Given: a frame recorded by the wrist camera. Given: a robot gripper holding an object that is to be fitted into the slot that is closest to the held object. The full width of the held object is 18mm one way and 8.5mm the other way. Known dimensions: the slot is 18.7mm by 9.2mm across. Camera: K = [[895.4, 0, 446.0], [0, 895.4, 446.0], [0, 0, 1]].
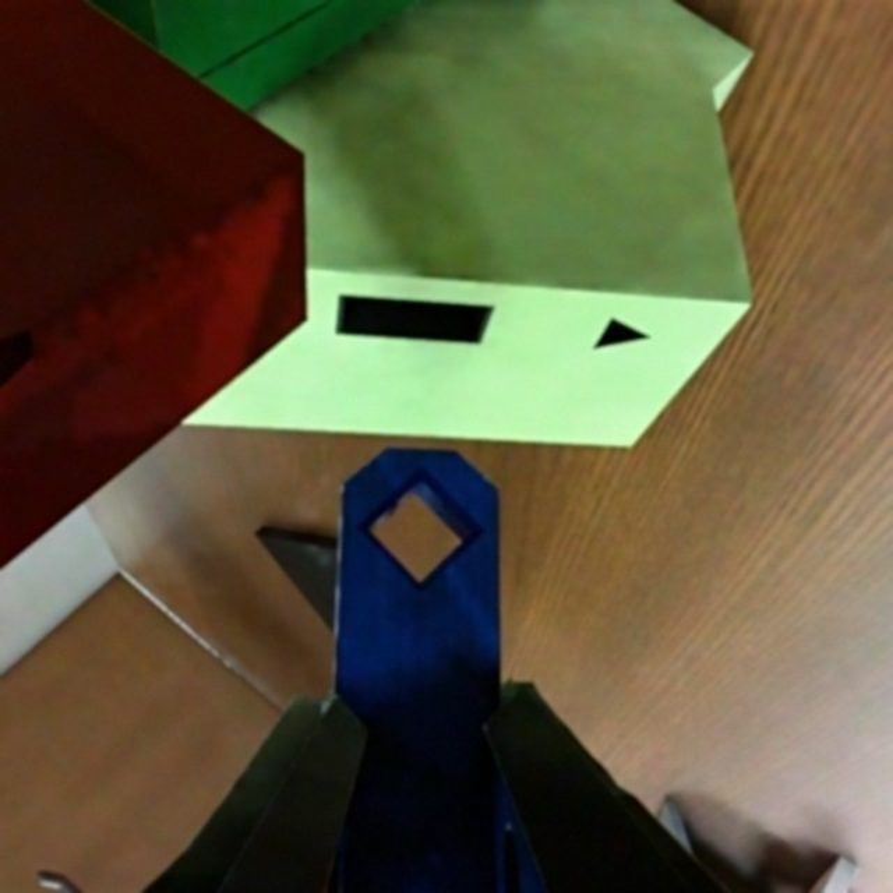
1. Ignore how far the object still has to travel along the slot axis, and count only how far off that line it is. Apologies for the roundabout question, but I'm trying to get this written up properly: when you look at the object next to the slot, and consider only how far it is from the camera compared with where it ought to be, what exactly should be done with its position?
Move it farther from the camera

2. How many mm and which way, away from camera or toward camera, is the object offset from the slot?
3 mm toward the camera.

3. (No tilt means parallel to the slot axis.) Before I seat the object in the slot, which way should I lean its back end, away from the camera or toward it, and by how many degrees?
Toward the camera, by 8 degrees.

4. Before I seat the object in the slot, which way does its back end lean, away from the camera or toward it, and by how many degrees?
Away from the camera, by 8 degrees.

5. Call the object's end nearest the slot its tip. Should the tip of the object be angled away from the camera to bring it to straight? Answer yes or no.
yes
